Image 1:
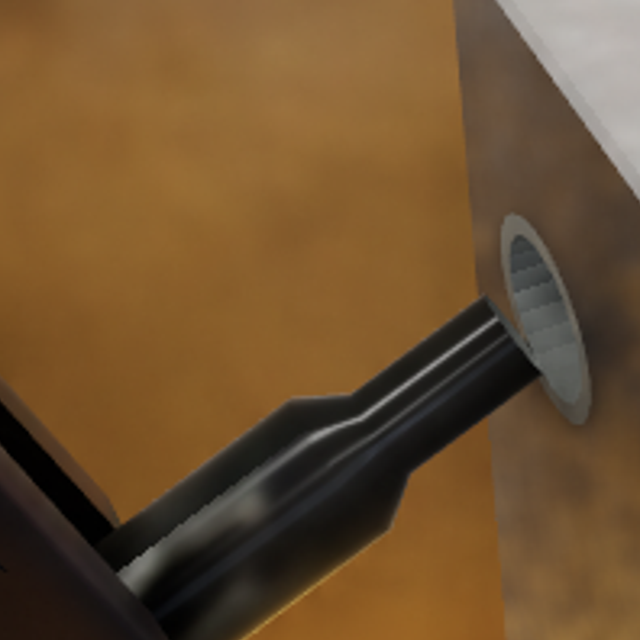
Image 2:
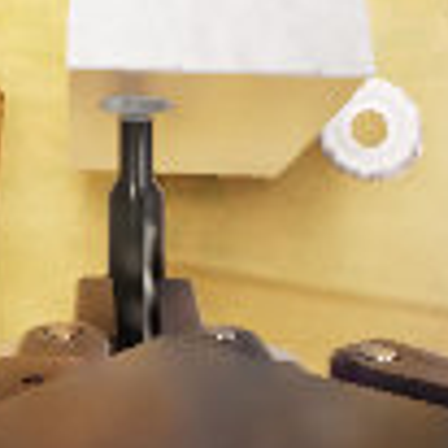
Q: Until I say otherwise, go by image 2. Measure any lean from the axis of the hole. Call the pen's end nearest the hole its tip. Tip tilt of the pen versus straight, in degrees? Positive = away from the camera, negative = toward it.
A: -26.3°
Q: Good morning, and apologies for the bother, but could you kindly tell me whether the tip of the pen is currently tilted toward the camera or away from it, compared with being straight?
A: Toward
